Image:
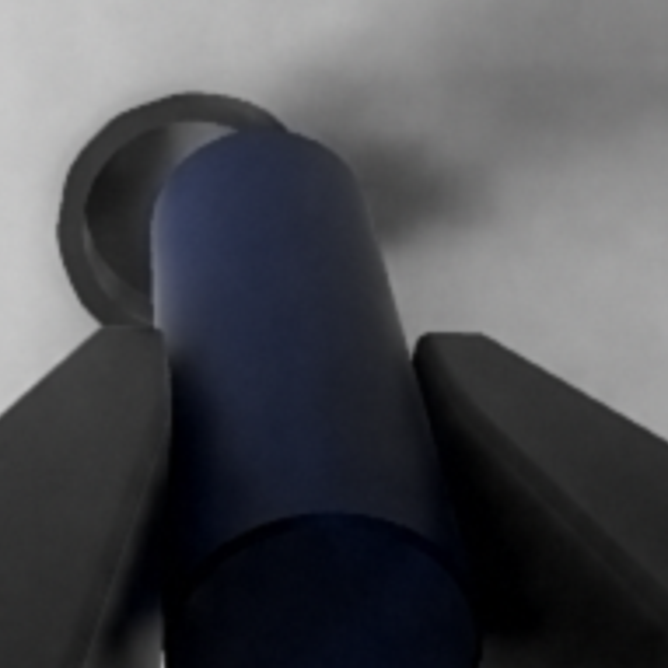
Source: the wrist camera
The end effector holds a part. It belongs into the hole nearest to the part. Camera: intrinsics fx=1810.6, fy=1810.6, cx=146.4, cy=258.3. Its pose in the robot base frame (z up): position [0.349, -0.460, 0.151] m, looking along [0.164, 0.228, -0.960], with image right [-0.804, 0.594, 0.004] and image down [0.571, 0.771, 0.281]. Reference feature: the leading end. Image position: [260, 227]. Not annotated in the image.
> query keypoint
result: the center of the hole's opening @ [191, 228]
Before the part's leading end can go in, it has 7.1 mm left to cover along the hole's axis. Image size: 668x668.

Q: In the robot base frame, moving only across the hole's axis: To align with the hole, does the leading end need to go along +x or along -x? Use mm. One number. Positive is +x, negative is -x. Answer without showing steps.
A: 5.2
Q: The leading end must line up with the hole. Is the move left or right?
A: left
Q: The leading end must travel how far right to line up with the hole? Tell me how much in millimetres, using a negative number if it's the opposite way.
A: -5.2
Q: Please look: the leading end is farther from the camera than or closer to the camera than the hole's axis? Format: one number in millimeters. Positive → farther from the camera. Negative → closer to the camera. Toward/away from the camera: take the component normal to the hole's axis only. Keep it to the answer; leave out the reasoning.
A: -1.2
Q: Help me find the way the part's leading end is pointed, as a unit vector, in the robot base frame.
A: [-0.10, -0.15, -0.98]
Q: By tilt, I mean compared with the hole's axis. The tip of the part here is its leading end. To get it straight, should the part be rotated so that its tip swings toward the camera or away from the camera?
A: Away from the camera
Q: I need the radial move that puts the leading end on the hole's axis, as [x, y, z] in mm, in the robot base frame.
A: [5.2, -1.3, 0.0]
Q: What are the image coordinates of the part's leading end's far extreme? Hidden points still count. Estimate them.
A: [276, 321]
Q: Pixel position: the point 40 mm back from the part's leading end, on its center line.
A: [307, 545]
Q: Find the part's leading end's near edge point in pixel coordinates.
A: [244, 128]
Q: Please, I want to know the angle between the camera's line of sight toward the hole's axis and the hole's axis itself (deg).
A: 15°
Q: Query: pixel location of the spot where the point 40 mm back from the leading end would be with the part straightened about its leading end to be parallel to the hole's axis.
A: [308, 427]
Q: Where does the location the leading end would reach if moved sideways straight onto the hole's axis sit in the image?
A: [194, 253]
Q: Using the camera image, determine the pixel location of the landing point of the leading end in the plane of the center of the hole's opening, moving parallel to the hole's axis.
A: [254, 203]
